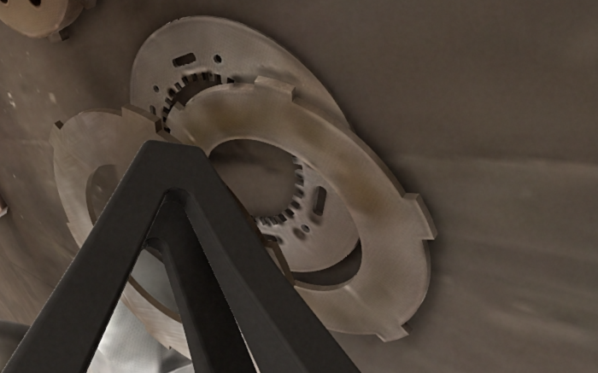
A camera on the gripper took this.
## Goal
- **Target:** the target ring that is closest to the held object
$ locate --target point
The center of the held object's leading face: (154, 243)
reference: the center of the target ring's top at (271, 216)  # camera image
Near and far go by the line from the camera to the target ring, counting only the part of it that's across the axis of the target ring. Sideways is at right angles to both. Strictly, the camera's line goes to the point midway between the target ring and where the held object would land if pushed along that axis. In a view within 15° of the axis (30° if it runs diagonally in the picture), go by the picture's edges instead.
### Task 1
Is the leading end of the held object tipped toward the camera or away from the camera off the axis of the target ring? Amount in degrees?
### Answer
Away, 3°

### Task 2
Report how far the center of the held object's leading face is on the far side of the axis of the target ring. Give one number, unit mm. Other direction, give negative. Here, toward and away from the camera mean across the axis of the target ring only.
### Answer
8.6
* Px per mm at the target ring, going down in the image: 3.1
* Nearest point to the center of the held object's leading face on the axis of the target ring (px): (206, 286)
